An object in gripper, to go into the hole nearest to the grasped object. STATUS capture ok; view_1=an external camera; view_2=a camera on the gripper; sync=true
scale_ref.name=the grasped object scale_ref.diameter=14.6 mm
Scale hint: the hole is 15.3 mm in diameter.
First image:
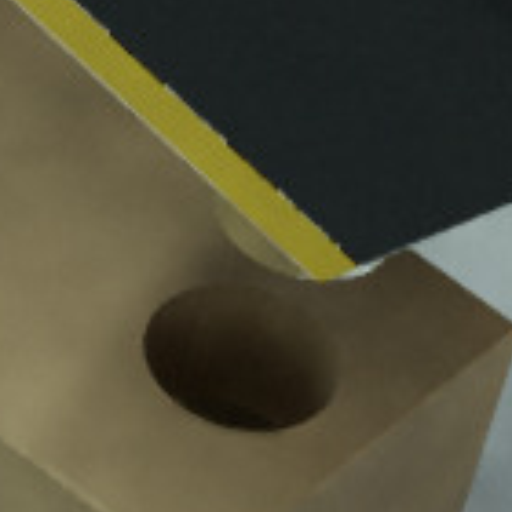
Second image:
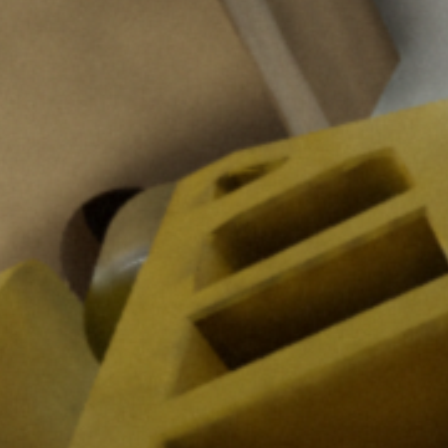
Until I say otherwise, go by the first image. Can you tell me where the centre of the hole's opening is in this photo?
(242, 357)
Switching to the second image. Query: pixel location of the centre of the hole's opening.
(135, 257)
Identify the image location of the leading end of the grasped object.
(184, 253)
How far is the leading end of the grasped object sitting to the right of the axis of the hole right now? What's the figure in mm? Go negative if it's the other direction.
4.5
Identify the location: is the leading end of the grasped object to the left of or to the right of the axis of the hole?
right
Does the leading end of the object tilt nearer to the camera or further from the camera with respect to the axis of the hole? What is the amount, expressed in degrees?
0°
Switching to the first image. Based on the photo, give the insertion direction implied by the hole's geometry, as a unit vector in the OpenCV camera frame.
[-0.20, 0.66, 0.72]
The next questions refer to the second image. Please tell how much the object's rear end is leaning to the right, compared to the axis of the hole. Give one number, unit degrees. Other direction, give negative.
0
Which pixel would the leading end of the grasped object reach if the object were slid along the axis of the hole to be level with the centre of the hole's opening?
(191, 211)
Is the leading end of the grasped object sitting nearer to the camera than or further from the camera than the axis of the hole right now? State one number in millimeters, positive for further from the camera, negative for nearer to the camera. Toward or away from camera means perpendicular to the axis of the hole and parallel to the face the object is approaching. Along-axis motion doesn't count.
-6.3
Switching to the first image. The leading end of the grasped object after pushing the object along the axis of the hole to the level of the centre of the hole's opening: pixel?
(281, 296)
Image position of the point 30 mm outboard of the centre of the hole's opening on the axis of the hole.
(322, 83)
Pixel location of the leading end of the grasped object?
(305, 216)
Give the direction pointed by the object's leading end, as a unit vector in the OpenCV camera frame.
[-0.21, 0.67, 0.71]
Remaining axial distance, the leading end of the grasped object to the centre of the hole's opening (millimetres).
9.0 mm
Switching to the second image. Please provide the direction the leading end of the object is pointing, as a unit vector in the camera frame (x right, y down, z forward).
[0.11, -0.33, 0.94]
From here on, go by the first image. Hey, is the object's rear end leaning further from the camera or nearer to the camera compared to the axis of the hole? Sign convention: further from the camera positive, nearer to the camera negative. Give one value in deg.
1
